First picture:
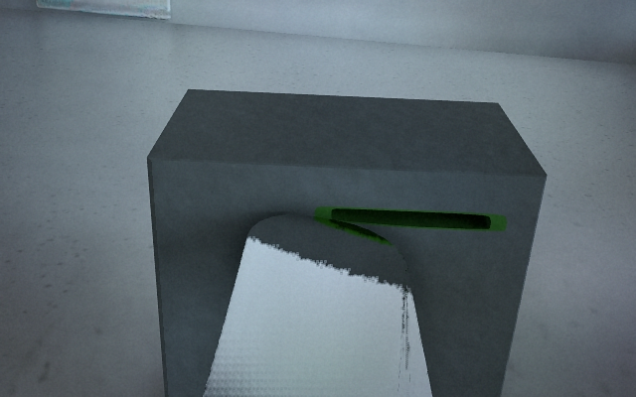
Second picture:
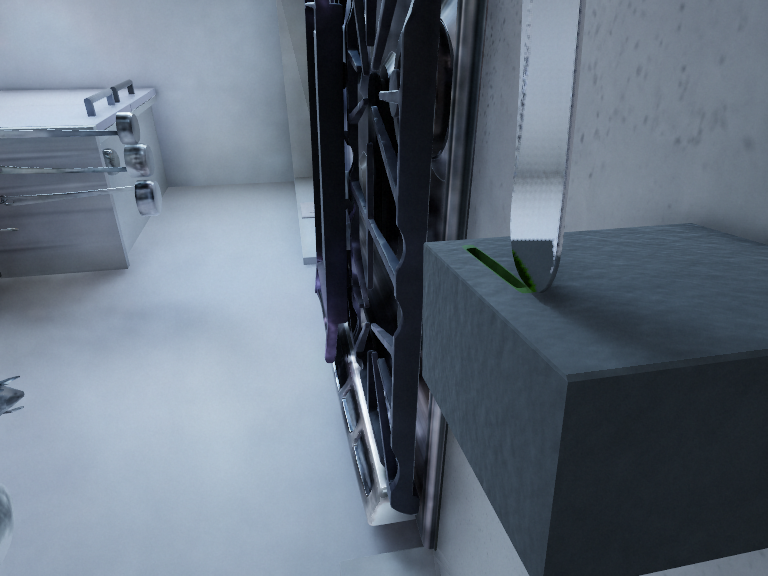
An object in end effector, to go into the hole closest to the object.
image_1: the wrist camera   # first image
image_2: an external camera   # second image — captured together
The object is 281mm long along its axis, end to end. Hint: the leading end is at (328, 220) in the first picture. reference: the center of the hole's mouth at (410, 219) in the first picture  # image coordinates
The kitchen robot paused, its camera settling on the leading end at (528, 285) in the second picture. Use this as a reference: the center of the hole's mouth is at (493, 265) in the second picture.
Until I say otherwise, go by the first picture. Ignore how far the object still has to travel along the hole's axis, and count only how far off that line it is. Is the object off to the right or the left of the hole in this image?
The left

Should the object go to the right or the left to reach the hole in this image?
The right

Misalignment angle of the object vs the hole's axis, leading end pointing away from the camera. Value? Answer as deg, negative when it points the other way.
1
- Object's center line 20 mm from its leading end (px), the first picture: (327, 277)
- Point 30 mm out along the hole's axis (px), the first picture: (432, 313)
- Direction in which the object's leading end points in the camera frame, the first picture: [0.02, -0.42, 0.91]
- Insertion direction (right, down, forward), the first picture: [0.02, -0.45, 0.90]
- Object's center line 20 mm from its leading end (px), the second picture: (535, 186)
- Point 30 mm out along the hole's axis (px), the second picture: (501, 129)
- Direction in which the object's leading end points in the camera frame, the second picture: [0.04, 0.93, 0.36]
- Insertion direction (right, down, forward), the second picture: [0.02, 0.94, 0.35]
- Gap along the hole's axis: 0.6 mm
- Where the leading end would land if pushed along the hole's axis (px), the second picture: (527, 287)
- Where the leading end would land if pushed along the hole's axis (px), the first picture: (328, 219)

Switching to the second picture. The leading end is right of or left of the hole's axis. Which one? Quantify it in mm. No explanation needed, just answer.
7.5 mm right
